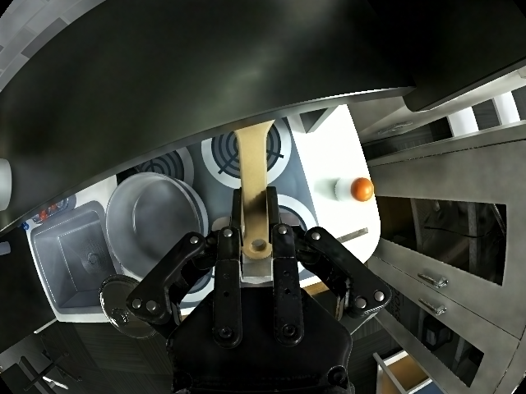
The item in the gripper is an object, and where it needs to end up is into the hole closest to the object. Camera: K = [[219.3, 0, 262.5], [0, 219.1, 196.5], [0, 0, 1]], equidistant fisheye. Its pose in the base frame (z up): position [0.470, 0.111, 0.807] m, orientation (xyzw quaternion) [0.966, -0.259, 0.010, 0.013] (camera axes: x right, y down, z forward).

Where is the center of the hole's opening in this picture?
(260, 256)

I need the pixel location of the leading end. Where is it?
(258, 256)

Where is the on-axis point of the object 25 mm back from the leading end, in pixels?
(256, 231)

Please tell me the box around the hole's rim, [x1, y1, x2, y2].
[241, 249, 280, 263]

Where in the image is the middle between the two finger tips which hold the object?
(255, 198)

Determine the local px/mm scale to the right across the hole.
1.1

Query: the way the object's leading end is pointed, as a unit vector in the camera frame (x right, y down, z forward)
[0.04, 0.92, 0.38]

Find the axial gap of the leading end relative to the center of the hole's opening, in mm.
2.7

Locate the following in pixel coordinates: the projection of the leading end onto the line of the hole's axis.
(260, 254)

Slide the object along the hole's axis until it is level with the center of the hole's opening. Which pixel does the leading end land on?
(258, 258)

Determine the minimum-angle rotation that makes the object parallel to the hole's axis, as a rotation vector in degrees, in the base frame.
[7, -3, -1]

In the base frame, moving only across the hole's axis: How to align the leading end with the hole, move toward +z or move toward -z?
-z

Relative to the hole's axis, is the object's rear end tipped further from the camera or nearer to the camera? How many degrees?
8 deg further

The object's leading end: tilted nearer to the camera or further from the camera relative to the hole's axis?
nearer

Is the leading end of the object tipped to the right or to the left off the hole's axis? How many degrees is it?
1 deg right

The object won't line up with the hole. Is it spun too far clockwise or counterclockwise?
It's spun 5° too far counterclockwise.

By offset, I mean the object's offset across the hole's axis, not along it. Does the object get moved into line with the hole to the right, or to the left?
right

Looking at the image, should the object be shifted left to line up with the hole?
No

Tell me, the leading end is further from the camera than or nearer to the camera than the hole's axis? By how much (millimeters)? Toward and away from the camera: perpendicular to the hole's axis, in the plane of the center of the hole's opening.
2.6 mm nearer

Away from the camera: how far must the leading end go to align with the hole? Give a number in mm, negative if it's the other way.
+2.6

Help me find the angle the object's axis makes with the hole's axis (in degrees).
8
